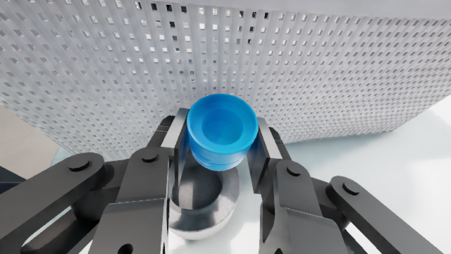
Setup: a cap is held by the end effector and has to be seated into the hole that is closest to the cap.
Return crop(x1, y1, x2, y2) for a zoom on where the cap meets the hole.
crop(140, 90, 280, 230)
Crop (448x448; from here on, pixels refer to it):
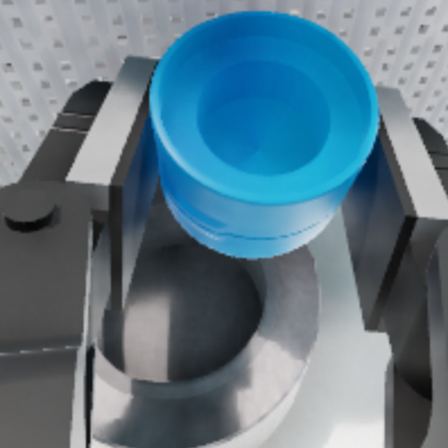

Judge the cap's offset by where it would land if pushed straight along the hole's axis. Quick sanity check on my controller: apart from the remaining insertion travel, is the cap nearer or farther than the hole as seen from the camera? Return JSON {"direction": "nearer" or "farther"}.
{"direction": "farther"}

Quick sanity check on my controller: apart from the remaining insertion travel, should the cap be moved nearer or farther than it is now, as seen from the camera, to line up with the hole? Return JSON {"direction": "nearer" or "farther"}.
{"direction": "nearer"}

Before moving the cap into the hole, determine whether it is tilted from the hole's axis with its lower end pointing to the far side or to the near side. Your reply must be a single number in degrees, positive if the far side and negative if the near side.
+7

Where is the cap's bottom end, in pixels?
[253, 172]

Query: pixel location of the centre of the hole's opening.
[178, 289]

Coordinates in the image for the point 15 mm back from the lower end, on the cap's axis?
[261, 129]

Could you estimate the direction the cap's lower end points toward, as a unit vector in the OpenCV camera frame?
[-0.12, 0.54, 0.84]

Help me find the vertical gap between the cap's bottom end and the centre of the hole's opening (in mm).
22.1 mm

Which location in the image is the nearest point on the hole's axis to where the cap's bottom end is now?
[170, 235]

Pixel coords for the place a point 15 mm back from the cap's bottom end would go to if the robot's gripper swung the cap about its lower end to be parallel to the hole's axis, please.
[257, 120]

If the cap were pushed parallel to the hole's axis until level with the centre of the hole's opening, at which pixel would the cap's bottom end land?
[249, 231]

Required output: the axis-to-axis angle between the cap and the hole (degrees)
8°
